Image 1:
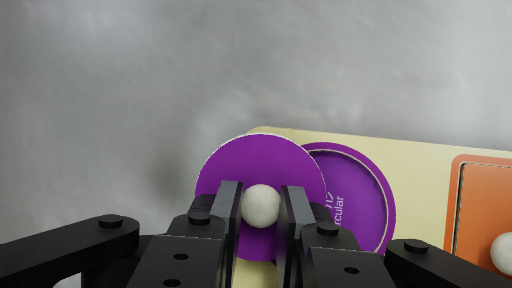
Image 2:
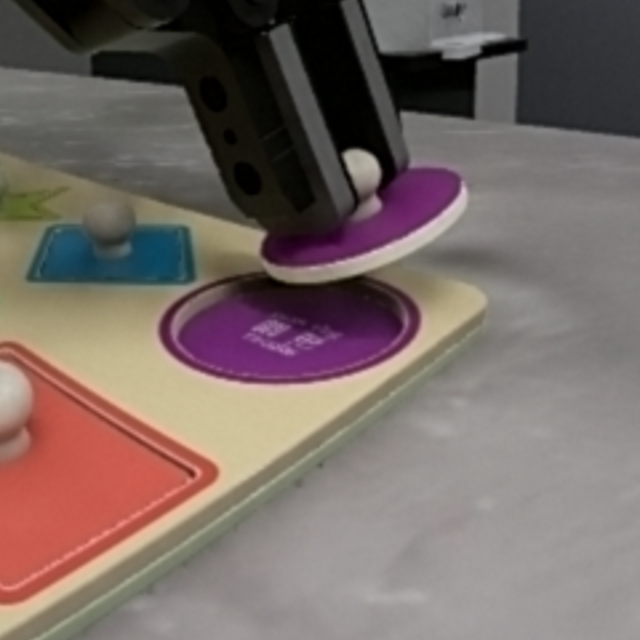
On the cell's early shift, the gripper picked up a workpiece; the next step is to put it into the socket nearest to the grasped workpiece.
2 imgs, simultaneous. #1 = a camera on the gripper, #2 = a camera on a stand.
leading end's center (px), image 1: (260, 196)
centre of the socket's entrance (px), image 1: (322, 212)
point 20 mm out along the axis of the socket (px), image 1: (318, 216)
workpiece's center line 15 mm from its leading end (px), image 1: (260, 209)
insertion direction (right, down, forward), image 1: [0.19, 0.09, 0.98]
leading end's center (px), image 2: (365, 227)
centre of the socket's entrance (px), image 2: (289, 318)
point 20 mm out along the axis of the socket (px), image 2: (282, 215)
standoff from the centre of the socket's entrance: 13.0 mm
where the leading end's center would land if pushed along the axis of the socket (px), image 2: (366, 287)
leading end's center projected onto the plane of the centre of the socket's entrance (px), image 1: (267, 195)

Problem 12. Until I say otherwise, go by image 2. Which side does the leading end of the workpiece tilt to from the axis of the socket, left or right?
right

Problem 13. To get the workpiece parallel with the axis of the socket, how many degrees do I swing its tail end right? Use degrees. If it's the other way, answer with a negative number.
18.4

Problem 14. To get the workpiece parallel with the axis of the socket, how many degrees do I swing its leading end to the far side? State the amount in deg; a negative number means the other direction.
-1.3

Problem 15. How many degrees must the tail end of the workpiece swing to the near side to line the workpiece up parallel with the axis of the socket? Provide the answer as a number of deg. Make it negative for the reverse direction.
-1.3

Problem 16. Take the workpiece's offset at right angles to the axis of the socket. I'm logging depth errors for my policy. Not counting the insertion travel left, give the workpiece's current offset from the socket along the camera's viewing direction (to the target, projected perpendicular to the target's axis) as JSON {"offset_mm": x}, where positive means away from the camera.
{"offset_mm": 12.9}

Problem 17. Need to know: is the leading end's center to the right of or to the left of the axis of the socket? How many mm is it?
right, 15.4 mm

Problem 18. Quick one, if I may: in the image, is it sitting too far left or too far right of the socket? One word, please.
right
